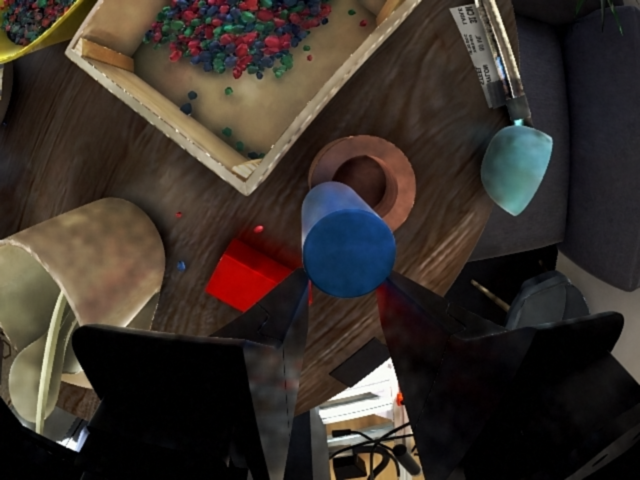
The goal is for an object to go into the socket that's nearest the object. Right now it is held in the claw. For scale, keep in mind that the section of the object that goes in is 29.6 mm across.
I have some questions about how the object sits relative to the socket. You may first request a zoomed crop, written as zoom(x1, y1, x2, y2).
zoom(220, 80, 480, 340)
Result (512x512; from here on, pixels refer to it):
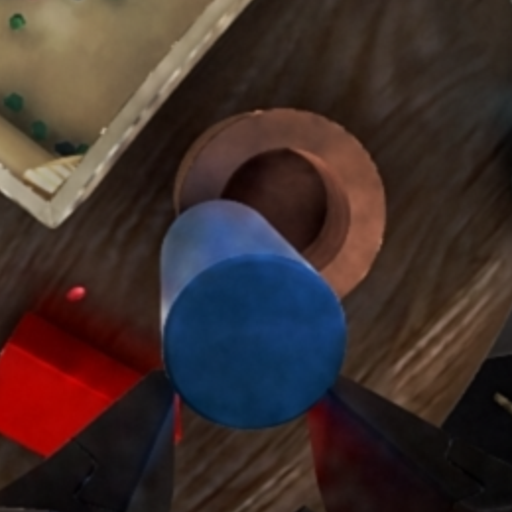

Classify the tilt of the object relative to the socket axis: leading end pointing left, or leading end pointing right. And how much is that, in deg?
0°

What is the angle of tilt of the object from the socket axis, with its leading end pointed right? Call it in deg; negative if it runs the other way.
0

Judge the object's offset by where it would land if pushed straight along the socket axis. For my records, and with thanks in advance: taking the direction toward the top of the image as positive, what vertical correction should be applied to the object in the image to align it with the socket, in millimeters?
+9.9 mm

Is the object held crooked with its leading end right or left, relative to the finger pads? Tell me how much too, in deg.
2° left

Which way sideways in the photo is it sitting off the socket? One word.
left

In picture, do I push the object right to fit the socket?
Yes

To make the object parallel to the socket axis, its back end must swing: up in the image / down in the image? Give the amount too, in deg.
1° up

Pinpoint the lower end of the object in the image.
(220, 258)

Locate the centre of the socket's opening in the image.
(285, 216)

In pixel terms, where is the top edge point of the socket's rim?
(287, 148)

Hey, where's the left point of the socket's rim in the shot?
(216, 216)

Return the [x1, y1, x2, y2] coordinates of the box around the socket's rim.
[217, 148, 350, 282]

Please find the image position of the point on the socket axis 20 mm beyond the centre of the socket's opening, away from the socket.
(303, 230)

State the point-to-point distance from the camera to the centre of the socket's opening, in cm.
15.4 cm

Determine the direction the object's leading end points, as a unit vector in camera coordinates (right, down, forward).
[-0.06, -0.32, 0.95]

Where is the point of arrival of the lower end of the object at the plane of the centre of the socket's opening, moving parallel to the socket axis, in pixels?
(218, 255)
